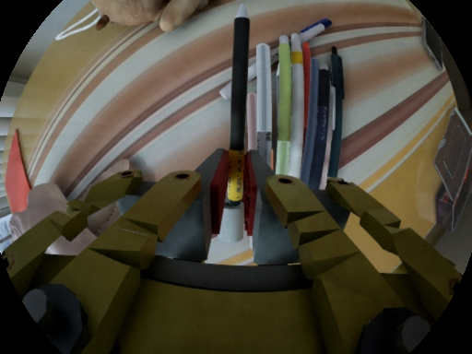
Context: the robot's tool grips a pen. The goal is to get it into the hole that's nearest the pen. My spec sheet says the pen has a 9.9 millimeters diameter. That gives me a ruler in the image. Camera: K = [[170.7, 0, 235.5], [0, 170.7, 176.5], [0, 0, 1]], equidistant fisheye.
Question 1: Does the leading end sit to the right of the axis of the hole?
Yes

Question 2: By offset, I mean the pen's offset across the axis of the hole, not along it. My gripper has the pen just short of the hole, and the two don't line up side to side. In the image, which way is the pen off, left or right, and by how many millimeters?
Right, 2.3 mm

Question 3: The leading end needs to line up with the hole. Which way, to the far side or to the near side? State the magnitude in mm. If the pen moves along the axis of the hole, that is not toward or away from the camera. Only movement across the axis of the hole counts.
Can't tell exactly from this view: somewhere between 5.0 mm to the near side and 5.0 mm to the far side. I'd look again from closer, or from another side.

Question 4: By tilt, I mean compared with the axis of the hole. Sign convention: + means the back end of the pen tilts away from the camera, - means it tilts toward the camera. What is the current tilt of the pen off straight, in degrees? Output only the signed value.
-16

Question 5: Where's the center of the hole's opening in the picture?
[231, 204]

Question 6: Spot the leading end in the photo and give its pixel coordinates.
[234, 203]

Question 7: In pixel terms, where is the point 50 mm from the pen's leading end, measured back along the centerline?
[237, 133]

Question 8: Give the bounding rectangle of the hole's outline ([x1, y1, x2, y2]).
[224, 202, 239, 206]

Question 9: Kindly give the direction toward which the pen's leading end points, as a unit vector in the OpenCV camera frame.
[-0.04, 0.90, 0.43]

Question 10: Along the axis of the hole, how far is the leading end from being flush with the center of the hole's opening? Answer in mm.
1.3 mm

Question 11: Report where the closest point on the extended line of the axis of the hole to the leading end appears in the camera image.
[231, 202]

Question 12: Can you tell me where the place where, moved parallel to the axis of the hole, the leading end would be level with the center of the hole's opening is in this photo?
[234, 205]

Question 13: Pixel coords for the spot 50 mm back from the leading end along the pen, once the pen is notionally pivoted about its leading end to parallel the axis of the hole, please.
[237, 132]
